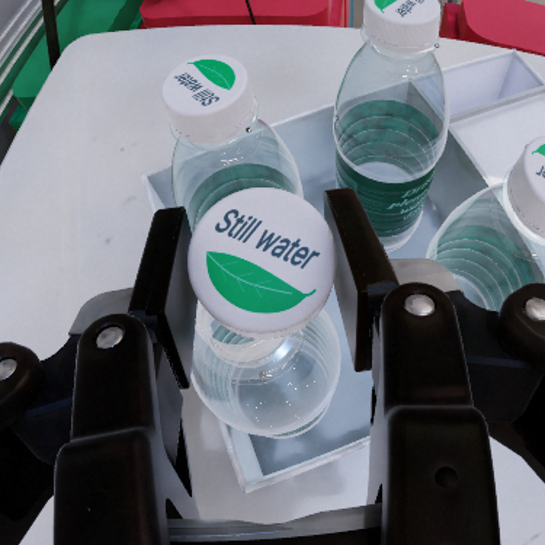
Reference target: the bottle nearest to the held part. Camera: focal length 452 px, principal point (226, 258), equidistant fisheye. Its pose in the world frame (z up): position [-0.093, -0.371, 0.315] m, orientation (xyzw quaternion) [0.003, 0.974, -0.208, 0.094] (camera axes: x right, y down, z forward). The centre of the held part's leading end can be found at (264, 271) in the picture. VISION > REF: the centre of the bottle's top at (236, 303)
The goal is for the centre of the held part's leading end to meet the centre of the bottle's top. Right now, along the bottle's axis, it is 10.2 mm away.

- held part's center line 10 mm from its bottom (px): (262, 262)
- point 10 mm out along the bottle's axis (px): (229, 290)
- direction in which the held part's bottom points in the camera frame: [0.13, 0.22, 0.97]
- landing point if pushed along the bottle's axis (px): (268, 286)
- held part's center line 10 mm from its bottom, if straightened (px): (259, 254)
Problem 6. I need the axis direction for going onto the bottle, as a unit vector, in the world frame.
[0.00, 0.00, -1.00]
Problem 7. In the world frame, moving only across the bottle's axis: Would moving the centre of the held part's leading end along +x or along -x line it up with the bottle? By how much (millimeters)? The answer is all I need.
8.5 mm +x
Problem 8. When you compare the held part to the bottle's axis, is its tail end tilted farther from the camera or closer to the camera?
closer
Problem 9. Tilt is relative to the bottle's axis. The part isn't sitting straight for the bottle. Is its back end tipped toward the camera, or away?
Toward
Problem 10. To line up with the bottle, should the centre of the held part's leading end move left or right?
left
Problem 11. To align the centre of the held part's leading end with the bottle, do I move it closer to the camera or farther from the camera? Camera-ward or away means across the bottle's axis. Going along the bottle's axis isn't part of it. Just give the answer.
closer
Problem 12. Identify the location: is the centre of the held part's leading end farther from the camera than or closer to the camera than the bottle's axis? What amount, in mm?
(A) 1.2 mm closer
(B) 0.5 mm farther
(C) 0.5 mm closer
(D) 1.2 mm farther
D
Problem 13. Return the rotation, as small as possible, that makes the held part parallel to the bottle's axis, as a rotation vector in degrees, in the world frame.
[11, 3, 0]
